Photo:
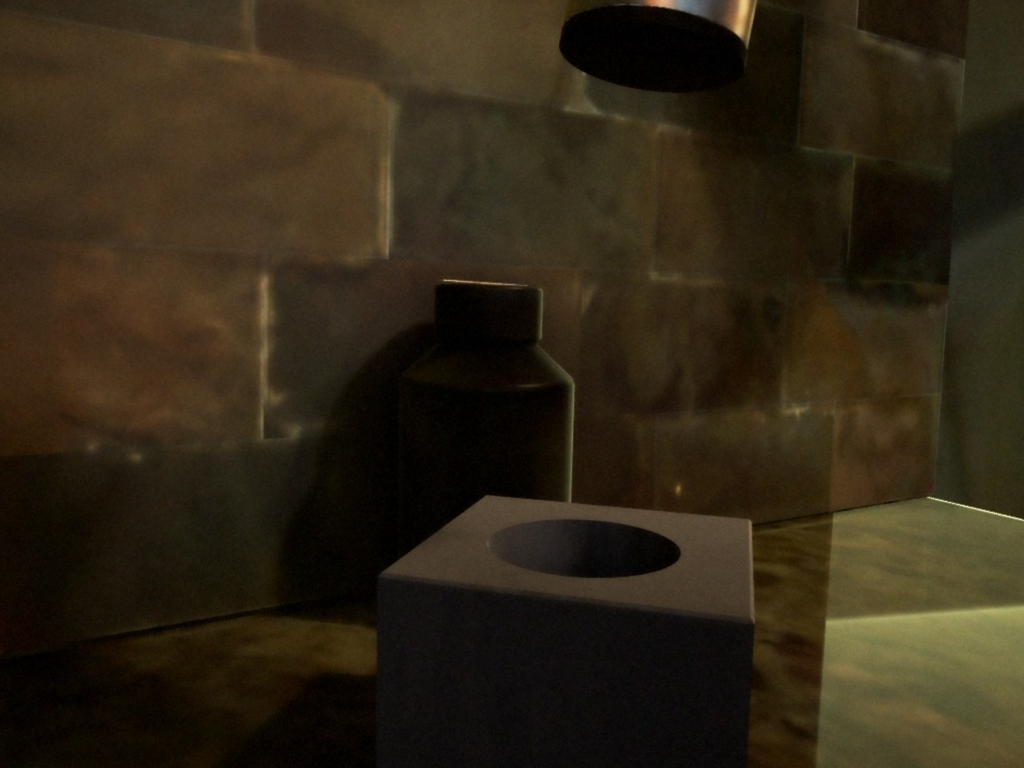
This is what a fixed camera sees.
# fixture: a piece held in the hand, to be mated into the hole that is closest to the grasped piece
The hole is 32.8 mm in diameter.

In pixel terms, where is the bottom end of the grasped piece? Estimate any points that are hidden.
[649, 62]

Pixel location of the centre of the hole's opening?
[583, 545]

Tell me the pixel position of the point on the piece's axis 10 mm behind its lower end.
[661, 1]

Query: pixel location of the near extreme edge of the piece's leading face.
[655, 26]

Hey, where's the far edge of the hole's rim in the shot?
[586, 519]

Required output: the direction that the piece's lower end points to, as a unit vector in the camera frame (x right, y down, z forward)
[-0.17, 0.98, 0.07]

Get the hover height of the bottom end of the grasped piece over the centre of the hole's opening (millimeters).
81 mm

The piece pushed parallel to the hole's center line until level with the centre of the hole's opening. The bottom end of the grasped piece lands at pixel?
[631, 537]

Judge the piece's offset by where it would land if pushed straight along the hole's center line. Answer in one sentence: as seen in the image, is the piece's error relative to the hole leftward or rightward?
Its error is rightward.

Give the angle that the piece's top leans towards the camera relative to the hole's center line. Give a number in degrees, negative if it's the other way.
-3

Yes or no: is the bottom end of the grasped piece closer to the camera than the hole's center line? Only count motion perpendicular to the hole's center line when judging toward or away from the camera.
no

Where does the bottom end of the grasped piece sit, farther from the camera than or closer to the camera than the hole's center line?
farther

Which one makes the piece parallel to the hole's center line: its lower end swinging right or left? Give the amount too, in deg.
right, 8°

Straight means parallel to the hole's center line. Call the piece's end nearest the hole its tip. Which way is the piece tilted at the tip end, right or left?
Left
